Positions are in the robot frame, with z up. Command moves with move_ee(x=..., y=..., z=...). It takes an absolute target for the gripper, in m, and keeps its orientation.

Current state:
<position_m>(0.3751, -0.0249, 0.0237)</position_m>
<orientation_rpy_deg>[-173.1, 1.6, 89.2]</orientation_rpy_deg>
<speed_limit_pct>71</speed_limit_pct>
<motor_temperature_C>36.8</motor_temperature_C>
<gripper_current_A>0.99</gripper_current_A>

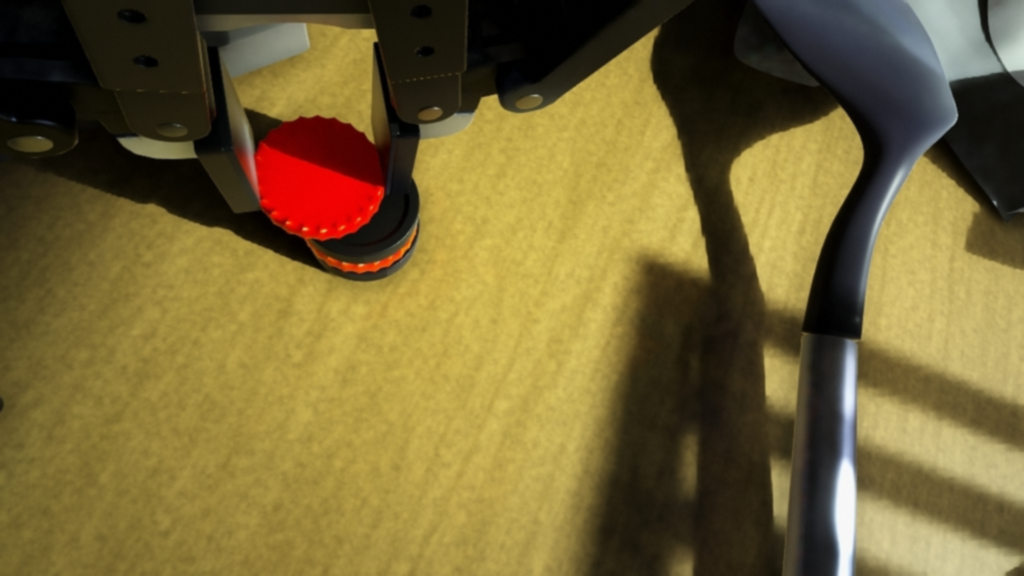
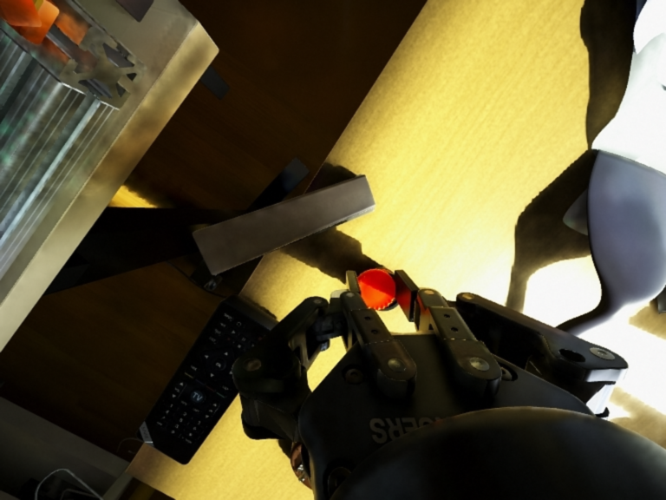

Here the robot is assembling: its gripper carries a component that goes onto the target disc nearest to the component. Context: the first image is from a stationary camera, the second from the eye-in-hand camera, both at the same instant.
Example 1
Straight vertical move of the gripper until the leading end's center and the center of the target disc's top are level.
move_ee(x=0.3751, y=-0.0249, z=0.0211)
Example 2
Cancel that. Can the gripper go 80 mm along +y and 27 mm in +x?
move_ee(x=0.4021, y=0.0551, z=0.0237)
